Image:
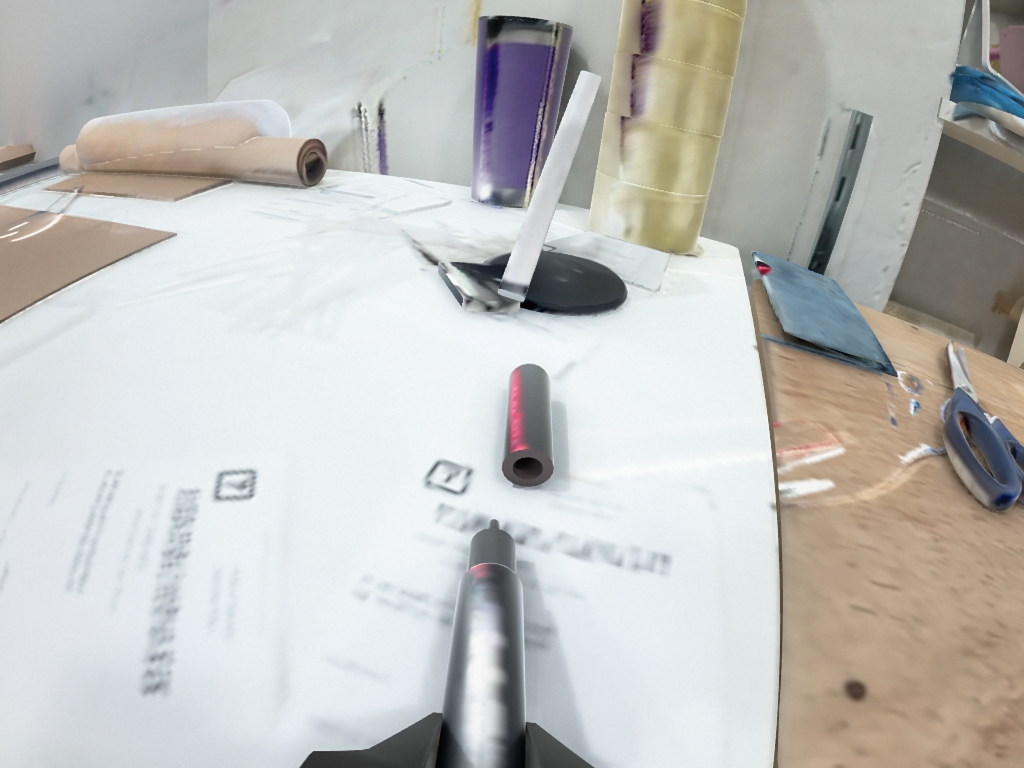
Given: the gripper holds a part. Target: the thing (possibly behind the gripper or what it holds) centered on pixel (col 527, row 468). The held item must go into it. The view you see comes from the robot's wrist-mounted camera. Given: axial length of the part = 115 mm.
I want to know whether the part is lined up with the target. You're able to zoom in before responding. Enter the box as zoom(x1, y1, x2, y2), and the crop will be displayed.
zoom(370, 410, 640, 680)
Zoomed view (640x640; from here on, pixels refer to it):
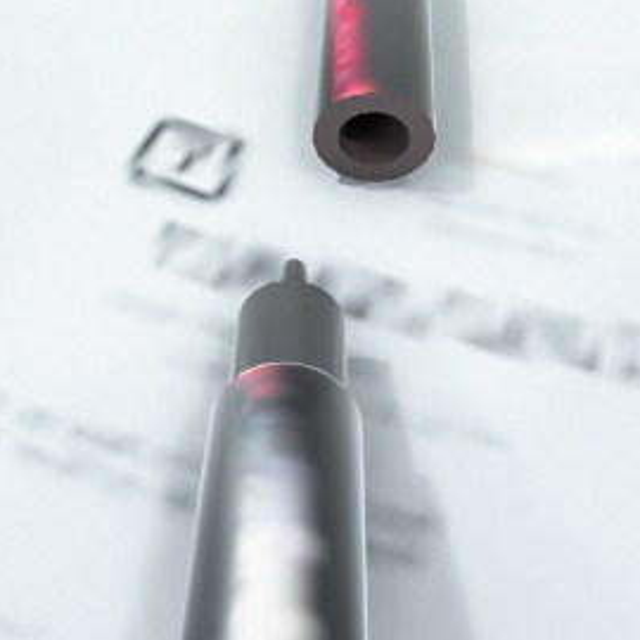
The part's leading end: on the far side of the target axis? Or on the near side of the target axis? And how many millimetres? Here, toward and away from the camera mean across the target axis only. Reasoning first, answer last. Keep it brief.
Leading end at x=294, y=267, target at x=373, y=138
Gap along the axis ≈ 18.4 mm
Pushed straight in, it lands at x=303, y=157
Its miss has a component of 22.5 px to the far side
Scale that way ≈ 5.72 px/mm
Offset = 22.5 / 5.72 = 3.9 mm
Answer: 3.9 mm to the far side
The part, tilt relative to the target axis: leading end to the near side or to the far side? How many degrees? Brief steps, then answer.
If it were straight, the part would be seen about 49° from end-on
It's seen about 31° from end-on
Its rear end leans 49 - 31 = 18° to the near side, so its leading end points to the far side
Answer: 18 degrees to the far side
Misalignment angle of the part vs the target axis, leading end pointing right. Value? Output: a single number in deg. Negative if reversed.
-1
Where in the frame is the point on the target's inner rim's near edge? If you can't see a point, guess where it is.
x=375, y=111
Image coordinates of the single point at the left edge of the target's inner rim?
x=337, y=136
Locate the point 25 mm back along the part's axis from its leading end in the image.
x=287, y=395
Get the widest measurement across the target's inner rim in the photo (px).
73
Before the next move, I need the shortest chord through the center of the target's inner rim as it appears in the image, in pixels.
53
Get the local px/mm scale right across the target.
8.0
